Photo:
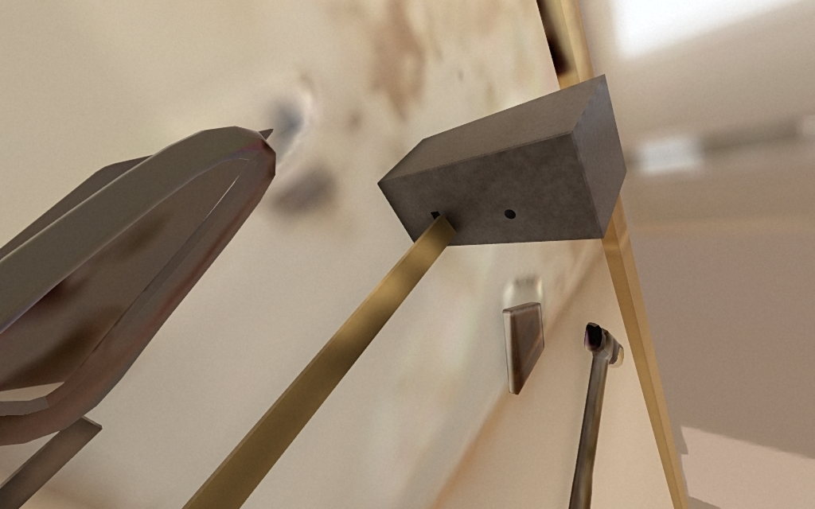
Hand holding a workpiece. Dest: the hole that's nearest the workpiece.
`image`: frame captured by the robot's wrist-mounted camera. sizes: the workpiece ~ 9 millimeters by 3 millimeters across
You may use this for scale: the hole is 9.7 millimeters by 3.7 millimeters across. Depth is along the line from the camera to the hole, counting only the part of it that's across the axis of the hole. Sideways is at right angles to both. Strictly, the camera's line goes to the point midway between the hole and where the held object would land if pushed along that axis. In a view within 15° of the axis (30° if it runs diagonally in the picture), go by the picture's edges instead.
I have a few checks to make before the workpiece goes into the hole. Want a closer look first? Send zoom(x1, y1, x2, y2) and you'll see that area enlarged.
zoom(410, 170, 510, 270)
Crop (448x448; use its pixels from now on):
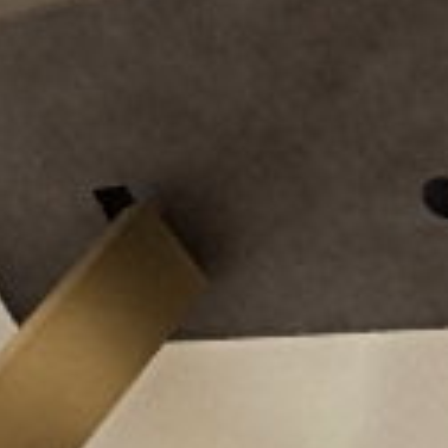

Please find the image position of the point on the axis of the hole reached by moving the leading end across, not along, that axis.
[132, 237]

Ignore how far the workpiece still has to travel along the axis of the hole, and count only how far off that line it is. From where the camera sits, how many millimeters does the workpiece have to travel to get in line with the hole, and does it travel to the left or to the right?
3 mm, to the left

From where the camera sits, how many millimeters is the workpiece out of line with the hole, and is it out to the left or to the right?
3 mm, to the right

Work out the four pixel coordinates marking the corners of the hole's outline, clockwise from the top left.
[91, 190], [125, 184], [177, 279], [142, 282]

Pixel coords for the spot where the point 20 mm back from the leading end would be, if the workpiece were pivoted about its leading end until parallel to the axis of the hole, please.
[44, 411]

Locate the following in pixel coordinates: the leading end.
[167, 246]

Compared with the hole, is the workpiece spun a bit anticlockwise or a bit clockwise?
anticlockwise

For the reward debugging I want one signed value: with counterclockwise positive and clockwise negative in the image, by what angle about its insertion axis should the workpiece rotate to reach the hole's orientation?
-13°

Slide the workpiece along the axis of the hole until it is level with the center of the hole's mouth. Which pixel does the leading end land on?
[169, 243]

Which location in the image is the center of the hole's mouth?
[134, 234]

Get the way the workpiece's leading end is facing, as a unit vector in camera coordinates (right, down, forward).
[0.56, -0.64, 0.53]

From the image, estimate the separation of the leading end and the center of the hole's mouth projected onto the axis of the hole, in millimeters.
0 mm

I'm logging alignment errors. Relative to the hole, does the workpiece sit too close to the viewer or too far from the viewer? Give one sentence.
It sits too close to the viewer.

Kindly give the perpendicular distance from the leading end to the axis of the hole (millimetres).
3 mm

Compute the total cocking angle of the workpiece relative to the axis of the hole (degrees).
2 degrees
